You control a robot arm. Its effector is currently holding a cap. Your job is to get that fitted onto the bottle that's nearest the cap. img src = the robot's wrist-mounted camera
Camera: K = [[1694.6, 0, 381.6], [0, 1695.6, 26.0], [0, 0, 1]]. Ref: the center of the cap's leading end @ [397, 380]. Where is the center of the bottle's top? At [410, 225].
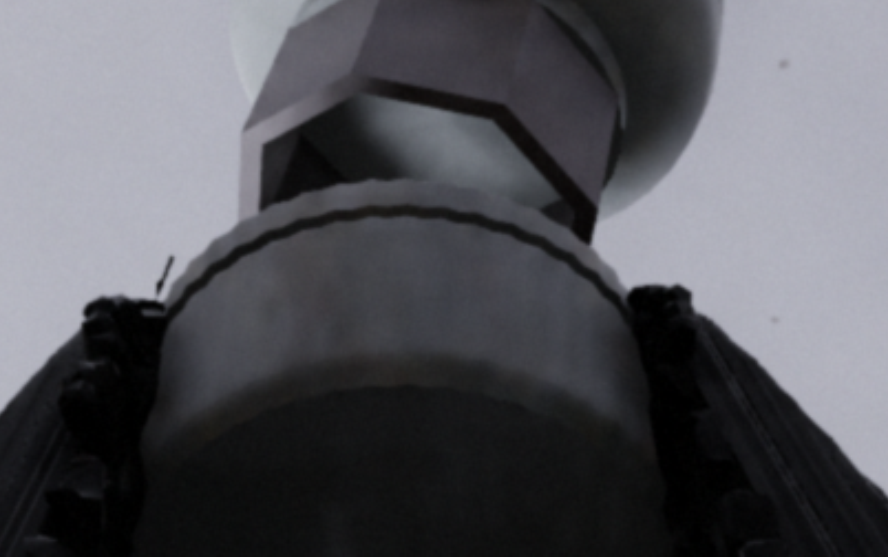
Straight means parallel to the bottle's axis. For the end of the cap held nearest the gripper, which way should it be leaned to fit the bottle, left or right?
left
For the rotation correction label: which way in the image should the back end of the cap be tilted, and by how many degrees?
Left, 11°
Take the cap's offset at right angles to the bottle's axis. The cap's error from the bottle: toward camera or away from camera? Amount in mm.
Away from camera, 1.5 mm.
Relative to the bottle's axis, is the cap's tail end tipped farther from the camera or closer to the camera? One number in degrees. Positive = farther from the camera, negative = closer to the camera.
-9
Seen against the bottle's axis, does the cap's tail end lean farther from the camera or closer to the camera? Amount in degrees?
Closer, 9 degrees
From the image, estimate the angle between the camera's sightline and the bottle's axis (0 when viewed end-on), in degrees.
44 degrees
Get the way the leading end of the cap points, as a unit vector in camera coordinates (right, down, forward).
[0.00, -0.51, 0.86]
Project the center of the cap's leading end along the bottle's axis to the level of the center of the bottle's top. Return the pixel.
[435, 250]
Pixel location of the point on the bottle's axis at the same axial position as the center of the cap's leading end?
[370, 354]
